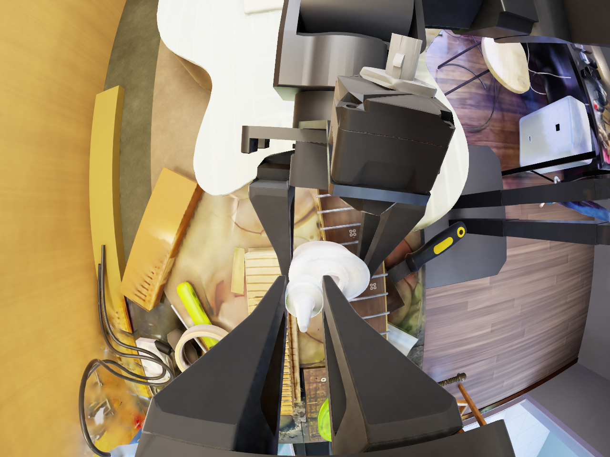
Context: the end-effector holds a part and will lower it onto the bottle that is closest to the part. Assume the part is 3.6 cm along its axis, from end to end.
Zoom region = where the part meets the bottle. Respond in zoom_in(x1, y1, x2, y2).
zoom_in(210, 230, 350, 370)
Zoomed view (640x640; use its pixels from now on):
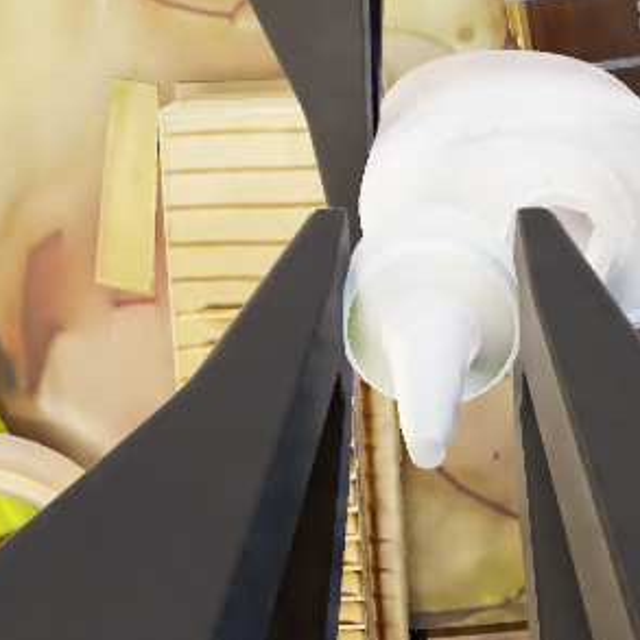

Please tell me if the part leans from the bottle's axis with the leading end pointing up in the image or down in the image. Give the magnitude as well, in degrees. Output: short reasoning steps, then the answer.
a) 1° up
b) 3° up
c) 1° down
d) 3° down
Leading end at (432, 287)
30 mm back along its center line: (428, 420)
If it were straight, that would be at (431, 400)
The difference has a component of 20.6 px down in the image
At about 12.74 px/mm, that's 20.6 / 12.74 = 1.6 mm
Its back end leans asin(1.6 / 30) = 3° that way, so its leading end points up in the image
Answer: b

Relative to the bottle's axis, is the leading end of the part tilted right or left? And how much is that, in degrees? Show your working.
Leading end at (432, 287)
30 mm back along its center line: (428, 420)
If it were straight, that would be at (431, 400)
The difference has a component of 3.3 px left
At about 14.02 px/mm, that's 3.3 / 14.02 = 0.2 mm
Its back end leans asin(0.2 / 30) = 0° that way
Answer: 0°

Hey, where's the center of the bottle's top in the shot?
(559, 247)

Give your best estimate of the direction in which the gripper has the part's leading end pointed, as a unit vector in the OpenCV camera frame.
[0.01, -0.09, 1.00]

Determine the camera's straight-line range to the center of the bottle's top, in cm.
13.0 cm

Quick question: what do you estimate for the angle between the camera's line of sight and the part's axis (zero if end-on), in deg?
19°

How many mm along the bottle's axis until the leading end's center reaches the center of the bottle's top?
12.7 mm

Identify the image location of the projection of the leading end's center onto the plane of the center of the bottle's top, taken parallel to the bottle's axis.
(432, 254)
